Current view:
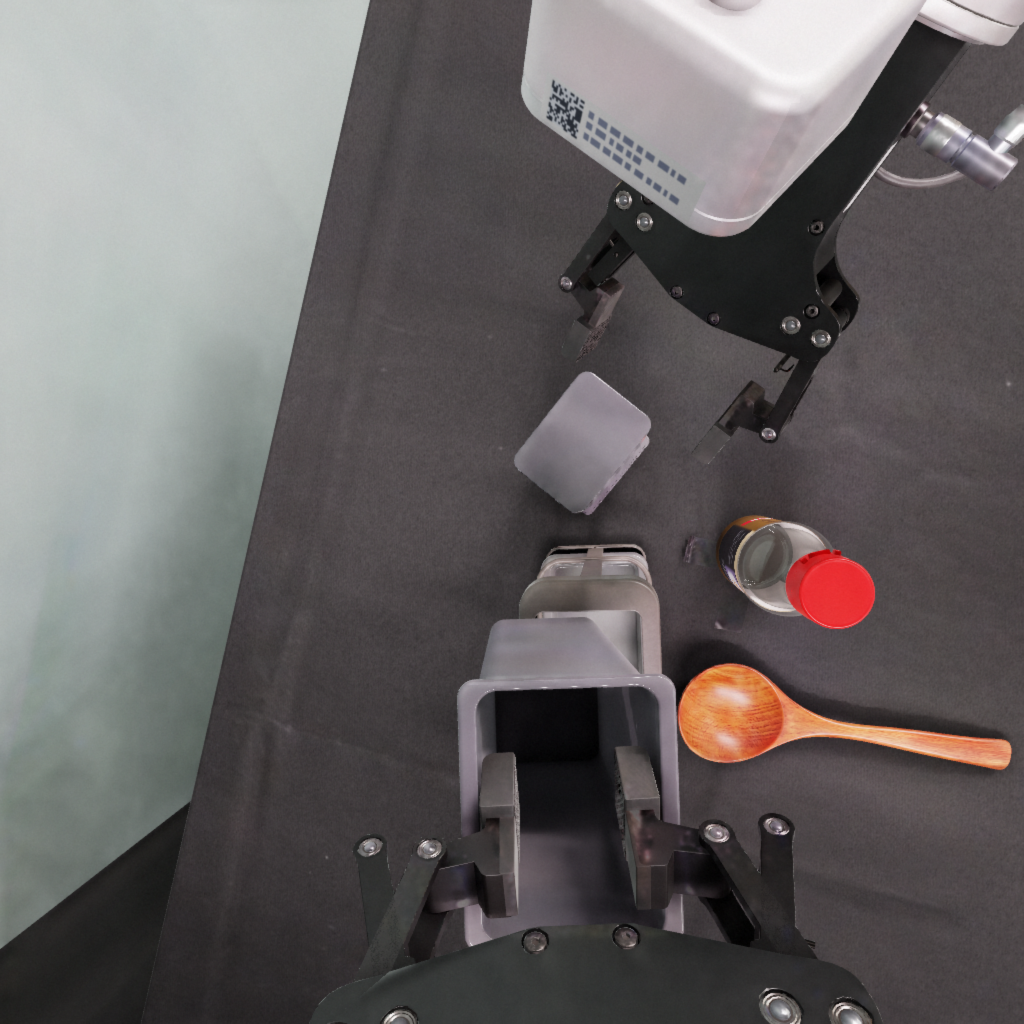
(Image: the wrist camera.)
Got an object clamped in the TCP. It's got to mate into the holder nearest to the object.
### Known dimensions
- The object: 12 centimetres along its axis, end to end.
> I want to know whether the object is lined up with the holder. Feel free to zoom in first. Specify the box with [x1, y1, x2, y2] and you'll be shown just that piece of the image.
[320, 510, 720, 910]
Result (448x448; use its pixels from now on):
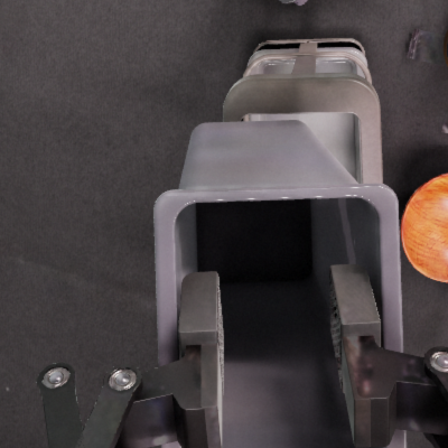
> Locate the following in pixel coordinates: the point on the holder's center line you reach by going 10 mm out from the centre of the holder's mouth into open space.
[301, 201]
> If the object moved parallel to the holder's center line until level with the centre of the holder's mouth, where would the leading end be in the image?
[257, 186]
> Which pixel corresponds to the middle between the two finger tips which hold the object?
[275, 308]
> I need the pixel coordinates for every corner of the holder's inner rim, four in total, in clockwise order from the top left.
[239, 114], [360, 112], [366, 274], [245, 273]
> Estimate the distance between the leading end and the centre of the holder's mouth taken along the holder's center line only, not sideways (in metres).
0.020 m
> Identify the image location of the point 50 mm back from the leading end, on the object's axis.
[261, 242]
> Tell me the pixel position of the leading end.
[252, 202]
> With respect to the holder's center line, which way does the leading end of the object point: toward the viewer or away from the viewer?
away
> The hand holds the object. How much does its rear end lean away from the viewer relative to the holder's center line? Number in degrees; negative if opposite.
-5
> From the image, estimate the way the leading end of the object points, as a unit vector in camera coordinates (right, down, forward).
[0.00, 0.01, 1.00]
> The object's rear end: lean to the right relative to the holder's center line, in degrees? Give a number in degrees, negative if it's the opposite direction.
7
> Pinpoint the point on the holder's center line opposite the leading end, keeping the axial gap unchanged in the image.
[300, 209]
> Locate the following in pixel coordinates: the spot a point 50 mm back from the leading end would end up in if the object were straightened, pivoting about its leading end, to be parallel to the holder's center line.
[237, 251]
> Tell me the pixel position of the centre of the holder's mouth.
[302, 193]
